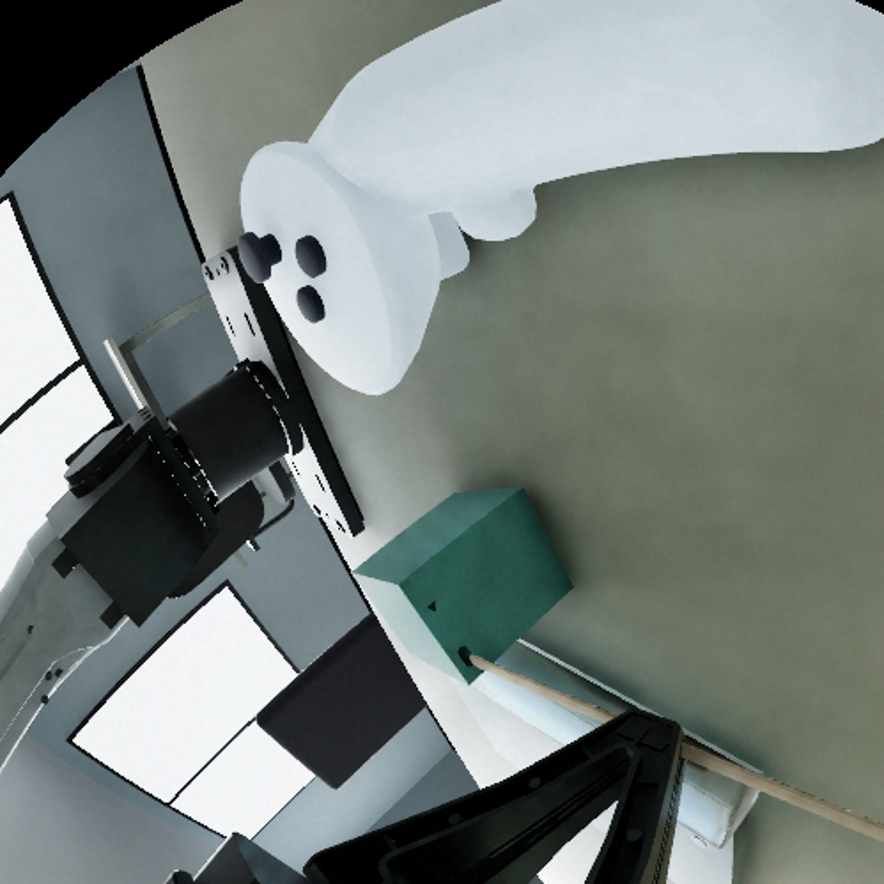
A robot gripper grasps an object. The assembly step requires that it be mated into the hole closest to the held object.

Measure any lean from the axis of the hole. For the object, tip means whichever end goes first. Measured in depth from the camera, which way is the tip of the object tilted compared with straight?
Toward the camera
